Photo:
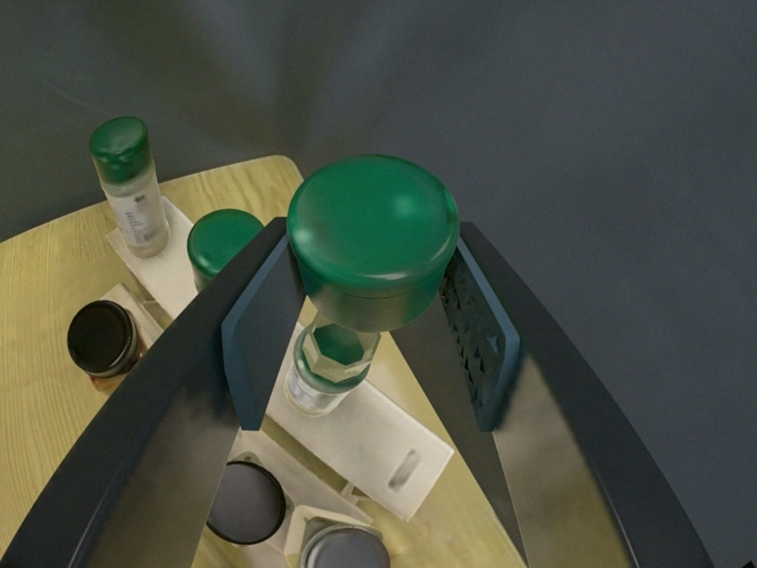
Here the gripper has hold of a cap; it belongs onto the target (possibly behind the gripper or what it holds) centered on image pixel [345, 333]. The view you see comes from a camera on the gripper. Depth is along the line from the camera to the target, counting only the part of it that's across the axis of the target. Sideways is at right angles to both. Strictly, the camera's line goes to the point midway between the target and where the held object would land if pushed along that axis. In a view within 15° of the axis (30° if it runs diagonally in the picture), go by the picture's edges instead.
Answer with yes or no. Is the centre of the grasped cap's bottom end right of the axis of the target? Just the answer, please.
no

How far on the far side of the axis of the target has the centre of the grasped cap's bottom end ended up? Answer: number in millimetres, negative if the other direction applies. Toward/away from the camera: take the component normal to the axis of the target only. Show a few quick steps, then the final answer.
Bottom at (371, 269), target at (345, 333)
Gap along the axis ≈ 54.6 mm
Pushed straight on, it lands at (331, 344)
Its miss has a component of 16.3 px closer to the camera
Scale that way ≈ 2.39 px/mm
Offset = 16.3 / 2.39 = 6.8 mm
=> -6.8

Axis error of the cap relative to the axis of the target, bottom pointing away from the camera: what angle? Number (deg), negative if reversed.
7

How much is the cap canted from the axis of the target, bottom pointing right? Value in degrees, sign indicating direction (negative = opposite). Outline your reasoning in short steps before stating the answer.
Bottom at (371, 269)
20 mm back along its center line: (373, 217)
If it were straight, that would be at (398, 218)
The difference has a component of 22.3 px left
At about 4.88 px/mm, that's 22.3 / 4.88 = 4.6 mm
Its tail end leans asin(4.6 / 20) = 13° that way, so its bottom points right
=> 13
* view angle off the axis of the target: 25°
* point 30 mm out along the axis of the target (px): (365, 298)
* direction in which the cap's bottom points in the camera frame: [-0.03, 0.49, 0.87]
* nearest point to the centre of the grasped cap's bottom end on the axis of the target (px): (390, 255)
